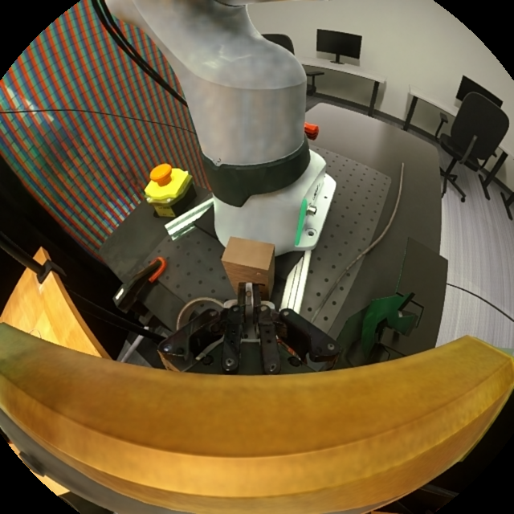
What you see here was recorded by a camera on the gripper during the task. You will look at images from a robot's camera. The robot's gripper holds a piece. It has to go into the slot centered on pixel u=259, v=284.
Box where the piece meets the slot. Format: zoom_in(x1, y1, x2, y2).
zoom_in(200, 230, 300, 330)
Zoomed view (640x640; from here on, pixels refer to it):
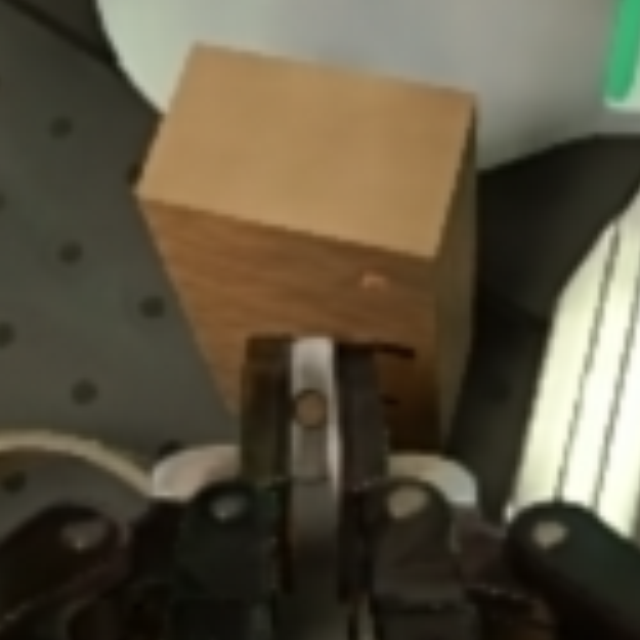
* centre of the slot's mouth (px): [382, 347]
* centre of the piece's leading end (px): [313, 336]
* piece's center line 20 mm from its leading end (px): [309, 460]
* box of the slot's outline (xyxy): [348, 334, 415, 359]
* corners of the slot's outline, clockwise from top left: [348, 334], [415, 348], [415, 359], [350, 345]
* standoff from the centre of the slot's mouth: 7.2 mm
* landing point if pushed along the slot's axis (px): [325, 297]
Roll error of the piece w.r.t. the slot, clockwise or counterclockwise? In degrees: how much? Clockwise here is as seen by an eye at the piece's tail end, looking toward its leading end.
Can't tell exactly from this view: probably between 25° clockwise and 14° counterclockwise. I'd look again from closer, or from another side.
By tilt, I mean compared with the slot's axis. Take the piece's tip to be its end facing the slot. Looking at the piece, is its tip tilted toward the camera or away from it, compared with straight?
toward
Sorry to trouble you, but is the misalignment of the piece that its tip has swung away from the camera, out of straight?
No
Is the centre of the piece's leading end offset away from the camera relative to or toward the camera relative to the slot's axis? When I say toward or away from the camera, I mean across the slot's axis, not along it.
toward
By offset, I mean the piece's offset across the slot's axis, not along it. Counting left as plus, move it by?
-11.5 mm
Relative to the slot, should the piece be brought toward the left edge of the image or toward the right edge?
It should be brought toward the right edge.
